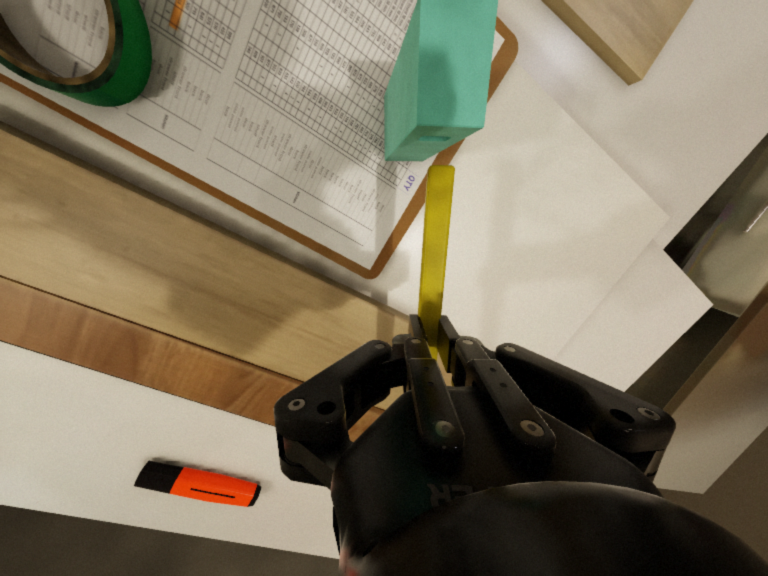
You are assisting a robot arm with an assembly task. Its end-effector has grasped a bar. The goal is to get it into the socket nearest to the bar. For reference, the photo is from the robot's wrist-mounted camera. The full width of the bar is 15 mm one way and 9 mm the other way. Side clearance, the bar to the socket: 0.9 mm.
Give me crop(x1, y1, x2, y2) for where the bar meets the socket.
crop(340, 80, 520, 260)
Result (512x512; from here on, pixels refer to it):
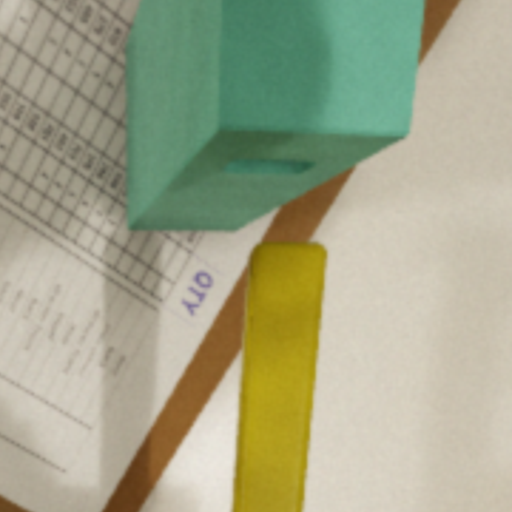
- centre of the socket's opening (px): x=268, y=167
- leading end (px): x=287, y=244
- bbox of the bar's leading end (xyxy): [250, 239, 326, 249]
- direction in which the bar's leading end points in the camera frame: [0.02, -0.96, -0.27]
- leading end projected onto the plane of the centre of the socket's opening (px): x=292, y=168
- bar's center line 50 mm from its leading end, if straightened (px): x=271, y=491
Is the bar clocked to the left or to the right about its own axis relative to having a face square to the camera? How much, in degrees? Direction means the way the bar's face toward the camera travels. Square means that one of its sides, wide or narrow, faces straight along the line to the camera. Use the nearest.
right, 10.0°
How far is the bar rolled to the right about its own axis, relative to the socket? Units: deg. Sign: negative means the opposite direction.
-10.2
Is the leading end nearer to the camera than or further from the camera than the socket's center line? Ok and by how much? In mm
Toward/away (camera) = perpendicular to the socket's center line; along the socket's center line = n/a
Hard to tell from this view: probably between 0.0 mm and 10.0 mm further. I'd look again from closer, or from another side.
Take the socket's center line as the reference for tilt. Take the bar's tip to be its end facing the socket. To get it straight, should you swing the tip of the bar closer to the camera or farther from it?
closer
